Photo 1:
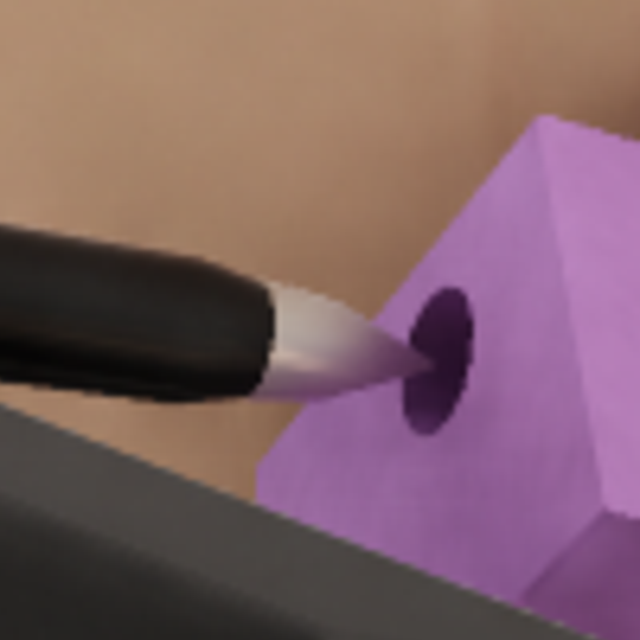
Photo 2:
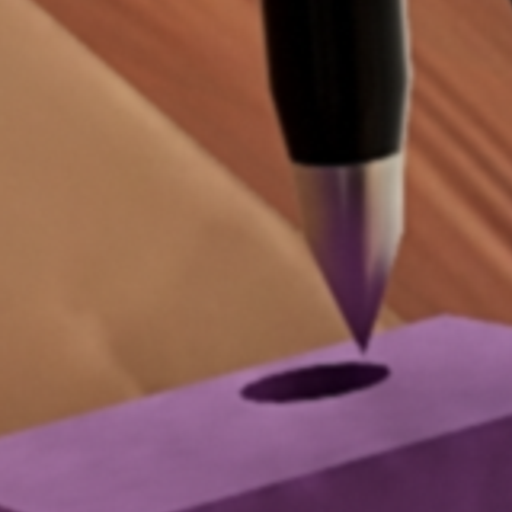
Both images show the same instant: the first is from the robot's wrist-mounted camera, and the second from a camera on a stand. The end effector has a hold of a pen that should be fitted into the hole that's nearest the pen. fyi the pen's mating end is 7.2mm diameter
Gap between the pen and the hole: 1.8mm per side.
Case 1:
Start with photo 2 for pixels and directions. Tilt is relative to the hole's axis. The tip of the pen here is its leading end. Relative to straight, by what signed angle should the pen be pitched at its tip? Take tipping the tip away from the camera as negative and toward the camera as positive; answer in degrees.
+5°
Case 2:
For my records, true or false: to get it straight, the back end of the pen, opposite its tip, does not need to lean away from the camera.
False
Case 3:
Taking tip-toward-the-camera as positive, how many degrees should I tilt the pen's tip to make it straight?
5 degrees
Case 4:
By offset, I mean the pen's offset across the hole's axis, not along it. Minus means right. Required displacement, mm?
3.7 mm
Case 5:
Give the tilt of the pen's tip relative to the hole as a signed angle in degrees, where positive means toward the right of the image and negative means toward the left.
-4°
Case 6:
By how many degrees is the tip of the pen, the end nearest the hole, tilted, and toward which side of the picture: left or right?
4° to the left
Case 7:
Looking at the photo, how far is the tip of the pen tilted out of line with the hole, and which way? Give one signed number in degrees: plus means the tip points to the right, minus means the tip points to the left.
-4°
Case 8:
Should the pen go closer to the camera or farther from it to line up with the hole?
Farther
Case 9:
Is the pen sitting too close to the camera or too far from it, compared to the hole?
Too close
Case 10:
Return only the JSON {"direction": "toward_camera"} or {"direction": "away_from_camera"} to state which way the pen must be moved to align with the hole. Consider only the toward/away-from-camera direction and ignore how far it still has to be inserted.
{"direction": "away_from_camera"}
